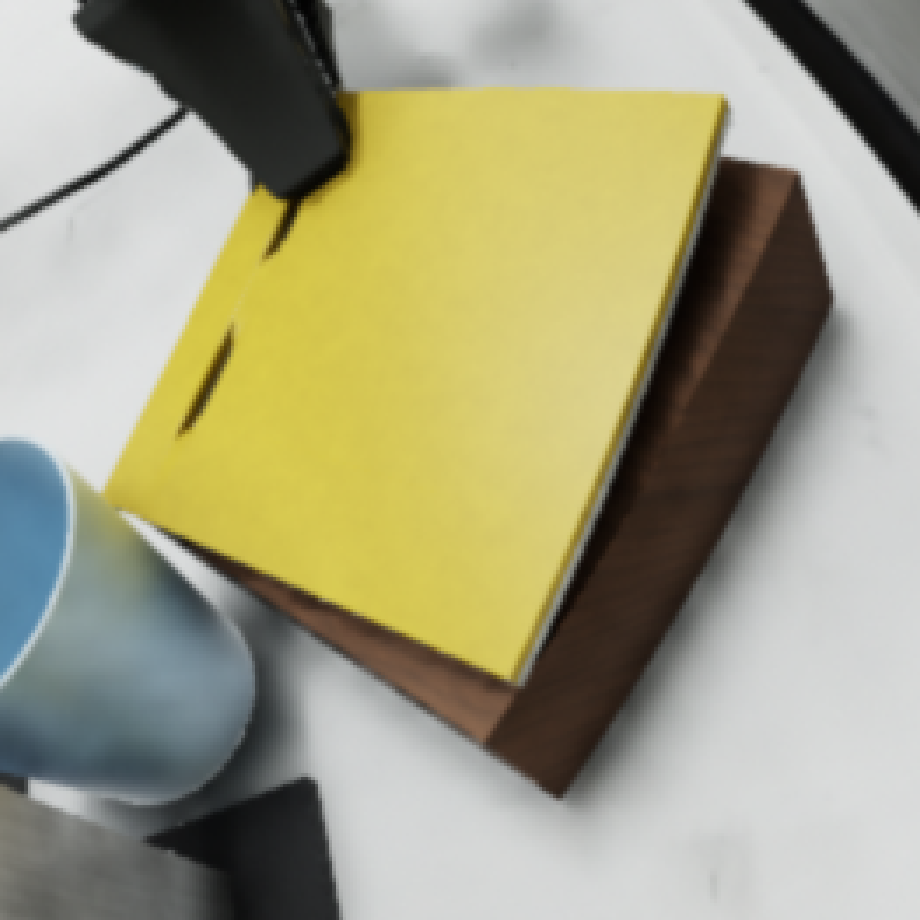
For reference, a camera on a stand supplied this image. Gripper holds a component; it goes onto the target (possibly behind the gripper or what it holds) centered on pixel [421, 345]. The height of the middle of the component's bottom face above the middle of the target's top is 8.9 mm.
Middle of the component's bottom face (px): (401, 327)
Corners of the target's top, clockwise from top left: (365, 108), (801, 170), (484, 745), (100, 491)
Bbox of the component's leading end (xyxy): [114, 106, 732, 688]
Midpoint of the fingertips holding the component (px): (328, 190)
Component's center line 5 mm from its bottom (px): (389, 315)
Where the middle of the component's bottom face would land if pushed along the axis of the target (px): (419, 350)

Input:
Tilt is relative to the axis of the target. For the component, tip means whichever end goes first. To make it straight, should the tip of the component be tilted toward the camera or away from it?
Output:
The tip should be tilted 3° toward the camera.

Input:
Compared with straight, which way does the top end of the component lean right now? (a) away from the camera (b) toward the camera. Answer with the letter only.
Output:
b

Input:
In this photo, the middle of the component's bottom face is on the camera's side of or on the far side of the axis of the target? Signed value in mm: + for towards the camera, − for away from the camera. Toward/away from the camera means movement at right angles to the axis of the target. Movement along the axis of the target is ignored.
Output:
0.8

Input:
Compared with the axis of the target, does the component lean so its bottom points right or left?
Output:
Right

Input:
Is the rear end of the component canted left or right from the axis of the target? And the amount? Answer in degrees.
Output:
5 degrees left

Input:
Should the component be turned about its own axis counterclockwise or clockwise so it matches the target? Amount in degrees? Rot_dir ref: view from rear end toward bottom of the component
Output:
6 degrees clockwise

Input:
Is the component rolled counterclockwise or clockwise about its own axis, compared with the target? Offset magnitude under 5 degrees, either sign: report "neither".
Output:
Counterclockwise

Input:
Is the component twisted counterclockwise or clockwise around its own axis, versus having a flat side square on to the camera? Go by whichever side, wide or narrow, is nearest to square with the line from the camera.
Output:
Counterclockwise
